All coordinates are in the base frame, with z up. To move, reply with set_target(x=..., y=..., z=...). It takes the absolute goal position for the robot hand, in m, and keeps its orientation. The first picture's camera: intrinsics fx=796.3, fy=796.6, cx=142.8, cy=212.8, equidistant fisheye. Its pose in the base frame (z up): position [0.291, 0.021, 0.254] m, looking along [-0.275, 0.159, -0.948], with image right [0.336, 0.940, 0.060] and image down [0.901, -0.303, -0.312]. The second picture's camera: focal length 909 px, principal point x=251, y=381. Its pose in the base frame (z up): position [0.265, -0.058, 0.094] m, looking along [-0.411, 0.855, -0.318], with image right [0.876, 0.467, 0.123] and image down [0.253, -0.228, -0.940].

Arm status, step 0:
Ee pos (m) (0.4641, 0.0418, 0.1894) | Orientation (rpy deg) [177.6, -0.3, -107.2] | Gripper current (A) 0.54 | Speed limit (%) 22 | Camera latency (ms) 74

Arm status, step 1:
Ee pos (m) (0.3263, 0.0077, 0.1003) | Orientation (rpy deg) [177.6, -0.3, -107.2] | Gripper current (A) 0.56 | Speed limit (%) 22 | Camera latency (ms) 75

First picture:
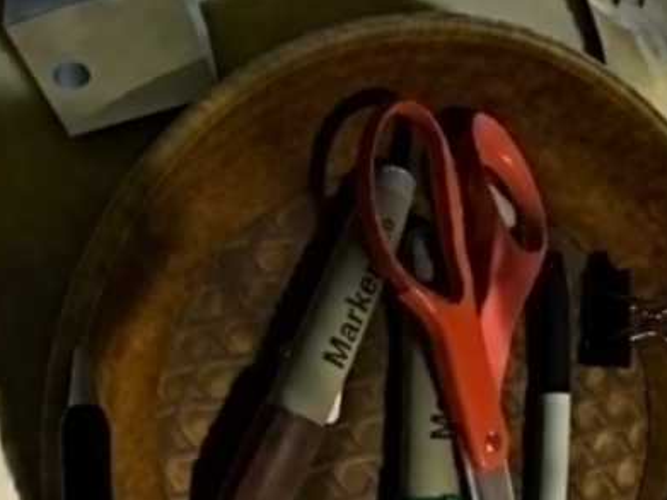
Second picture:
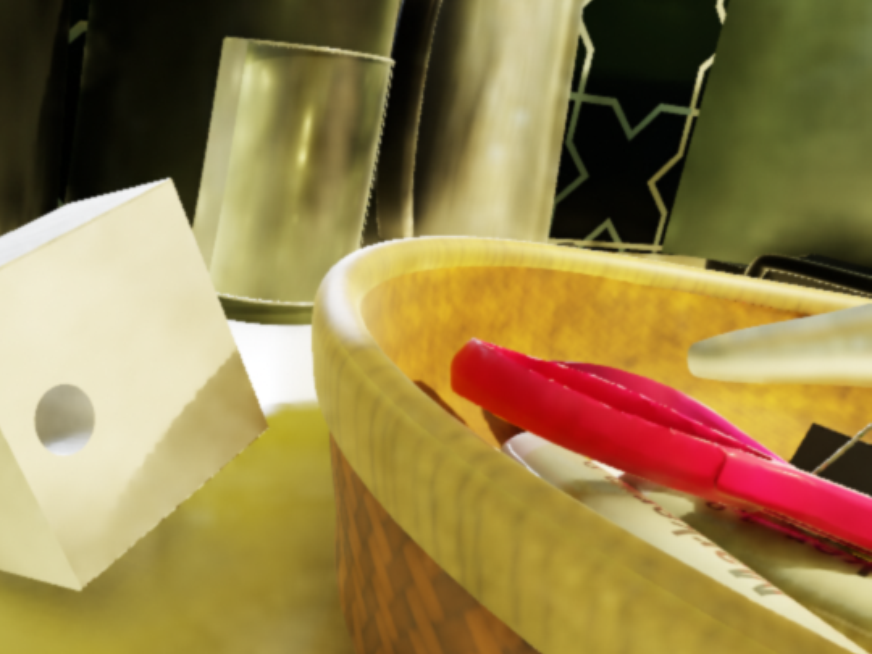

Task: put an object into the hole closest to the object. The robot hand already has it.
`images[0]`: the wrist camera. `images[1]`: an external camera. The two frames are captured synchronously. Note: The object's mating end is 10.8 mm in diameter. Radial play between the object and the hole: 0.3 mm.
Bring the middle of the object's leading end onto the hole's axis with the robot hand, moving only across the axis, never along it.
set_target(x=0.3284, y=0.0066, z=0.0934)
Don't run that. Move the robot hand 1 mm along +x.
set_target(x=0.3273, y=0.0077, z=0.1003)
